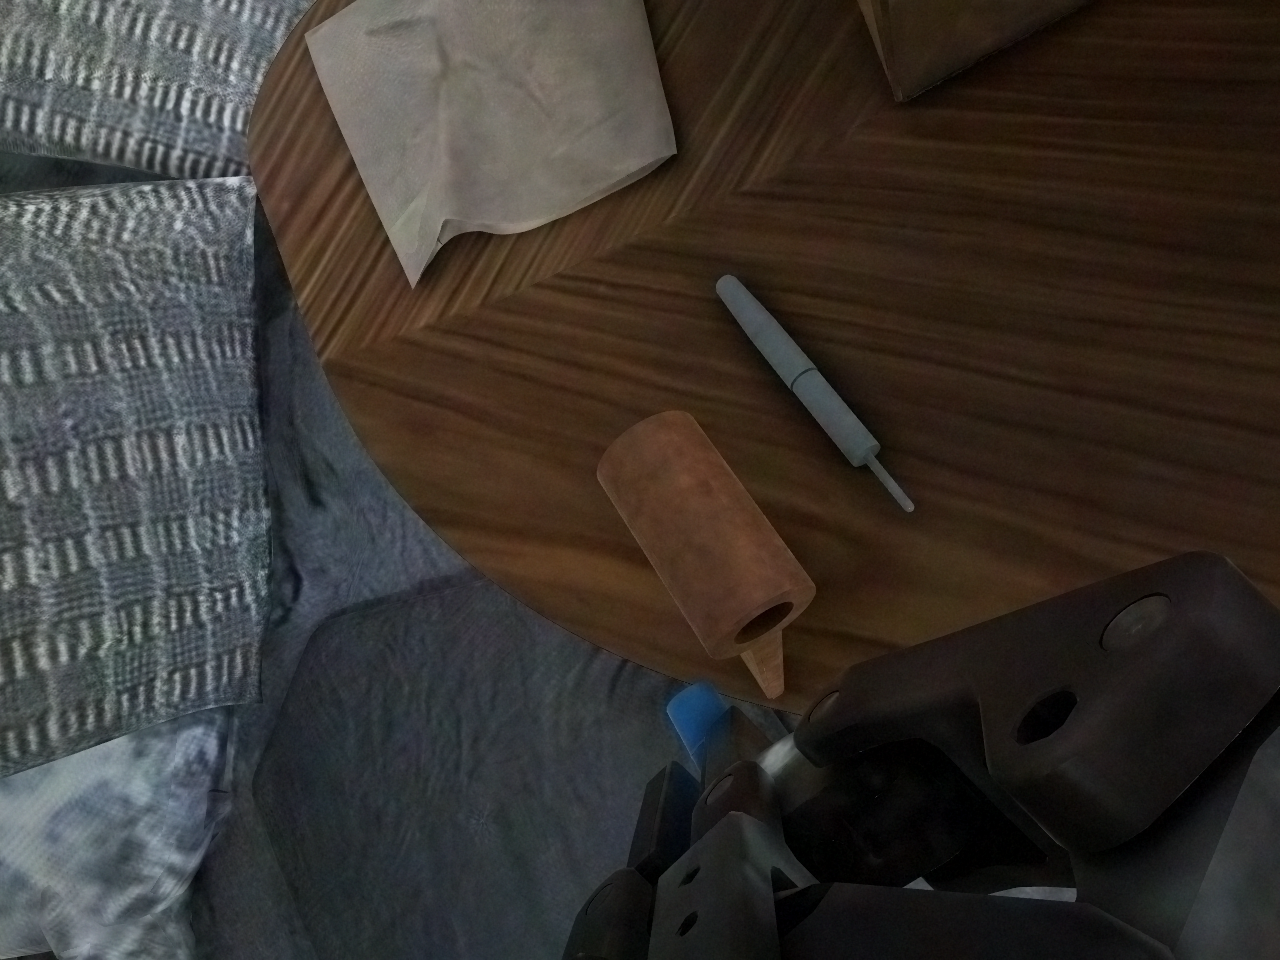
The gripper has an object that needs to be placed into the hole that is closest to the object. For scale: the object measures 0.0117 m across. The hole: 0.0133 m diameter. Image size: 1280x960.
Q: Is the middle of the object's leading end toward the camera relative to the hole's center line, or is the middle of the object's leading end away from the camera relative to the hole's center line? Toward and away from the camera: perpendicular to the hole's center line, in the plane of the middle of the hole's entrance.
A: Away
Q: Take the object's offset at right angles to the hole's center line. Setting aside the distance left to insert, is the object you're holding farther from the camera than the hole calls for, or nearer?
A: Farther
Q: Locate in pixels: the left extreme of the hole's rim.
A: (734, 642)
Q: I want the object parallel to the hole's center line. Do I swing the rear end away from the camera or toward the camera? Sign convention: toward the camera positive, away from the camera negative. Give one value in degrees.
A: -6
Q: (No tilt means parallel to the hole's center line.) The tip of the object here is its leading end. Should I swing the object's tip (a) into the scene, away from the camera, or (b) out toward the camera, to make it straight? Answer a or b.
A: b
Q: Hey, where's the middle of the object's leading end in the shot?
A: (689, 697)
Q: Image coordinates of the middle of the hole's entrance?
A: (764, 623)
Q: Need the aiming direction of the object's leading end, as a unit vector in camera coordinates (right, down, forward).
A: [-0.47, -0.69, 0.55]
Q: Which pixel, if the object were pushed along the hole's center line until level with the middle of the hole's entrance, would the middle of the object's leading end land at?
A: (683, 688)
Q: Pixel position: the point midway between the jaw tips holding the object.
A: (731, 784)
